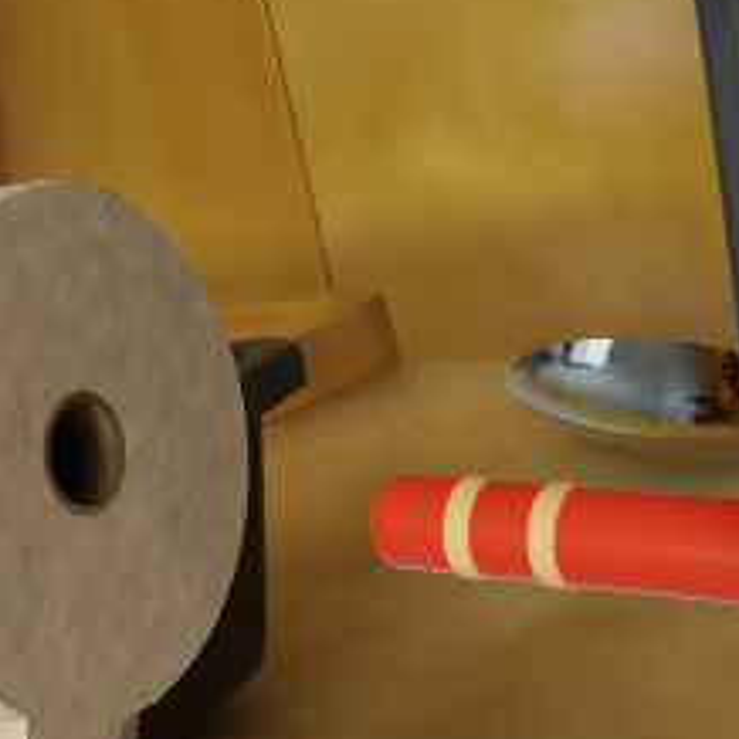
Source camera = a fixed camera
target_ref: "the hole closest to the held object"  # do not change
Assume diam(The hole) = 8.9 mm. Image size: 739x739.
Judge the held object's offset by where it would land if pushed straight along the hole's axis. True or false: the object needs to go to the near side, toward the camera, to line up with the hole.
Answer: True
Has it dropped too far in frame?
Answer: Yes
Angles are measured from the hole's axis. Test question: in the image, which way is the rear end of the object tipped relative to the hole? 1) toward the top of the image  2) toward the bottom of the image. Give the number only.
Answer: 2
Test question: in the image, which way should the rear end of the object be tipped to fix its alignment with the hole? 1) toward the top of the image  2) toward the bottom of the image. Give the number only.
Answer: 1
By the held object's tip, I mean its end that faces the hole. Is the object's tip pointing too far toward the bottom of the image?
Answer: No
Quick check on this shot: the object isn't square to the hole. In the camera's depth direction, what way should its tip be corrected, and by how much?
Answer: Away from the camera, 2°
